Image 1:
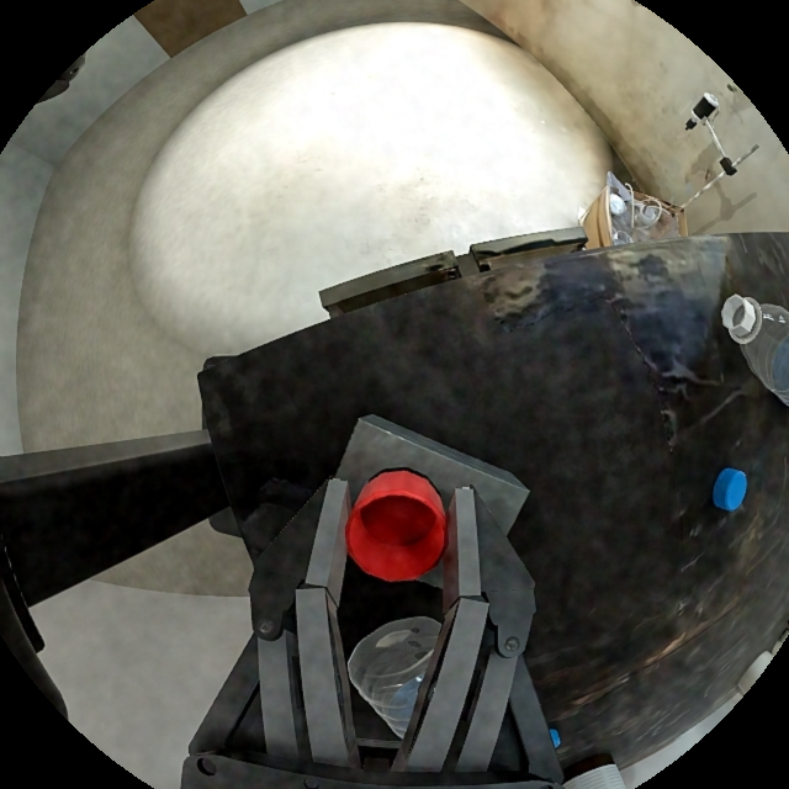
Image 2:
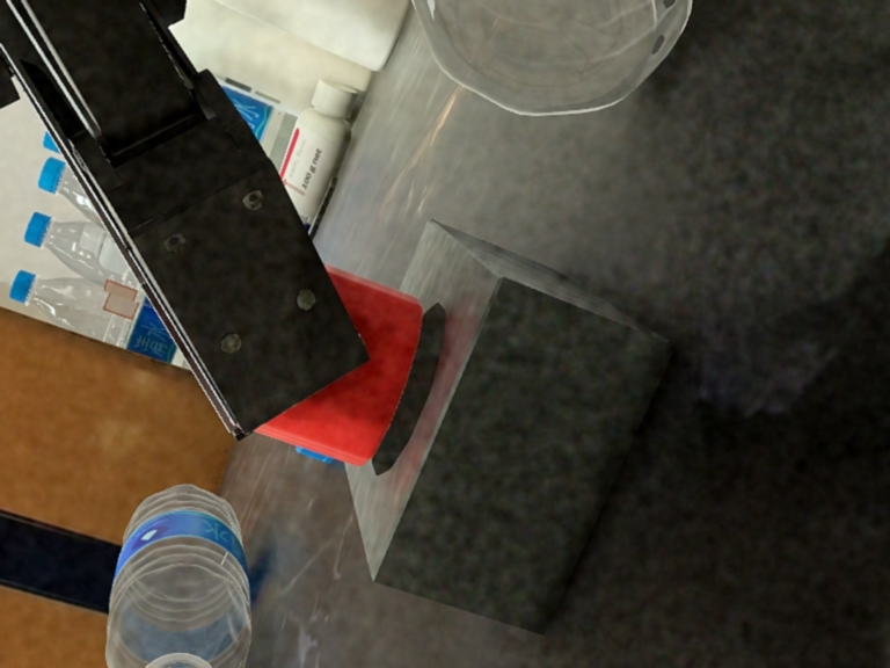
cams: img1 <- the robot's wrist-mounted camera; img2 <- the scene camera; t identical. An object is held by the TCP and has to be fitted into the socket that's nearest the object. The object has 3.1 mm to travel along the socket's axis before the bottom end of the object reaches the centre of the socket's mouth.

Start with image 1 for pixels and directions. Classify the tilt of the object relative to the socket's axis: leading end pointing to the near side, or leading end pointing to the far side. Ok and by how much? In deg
2° to the far side
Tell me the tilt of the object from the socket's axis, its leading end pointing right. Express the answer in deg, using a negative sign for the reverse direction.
-4
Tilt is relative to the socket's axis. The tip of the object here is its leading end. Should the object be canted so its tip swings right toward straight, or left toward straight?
Right
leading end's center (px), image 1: (399, 510)
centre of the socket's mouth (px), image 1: (399, 508)
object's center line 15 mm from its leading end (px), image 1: (398, 524)
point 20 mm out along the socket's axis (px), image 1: (394, 526)
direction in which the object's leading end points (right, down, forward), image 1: [0.04, 0.02, 1.00]
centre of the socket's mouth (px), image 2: (407, 388)
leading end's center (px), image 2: (393, 383)
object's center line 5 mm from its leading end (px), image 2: (370, 375)
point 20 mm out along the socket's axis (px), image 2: (315, 354)
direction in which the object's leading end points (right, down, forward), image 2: [0.93, 0.32, 0.17]
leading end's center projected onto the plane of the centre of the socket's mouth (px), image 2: (407, 388)
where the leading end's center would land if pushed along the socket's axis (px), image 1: (399, 508)
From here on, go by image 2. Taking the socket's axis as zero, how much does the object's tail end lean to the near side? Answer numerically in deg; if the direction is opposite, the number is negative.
-4
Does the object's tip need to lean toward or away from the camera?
It needs to lean away from the camera.
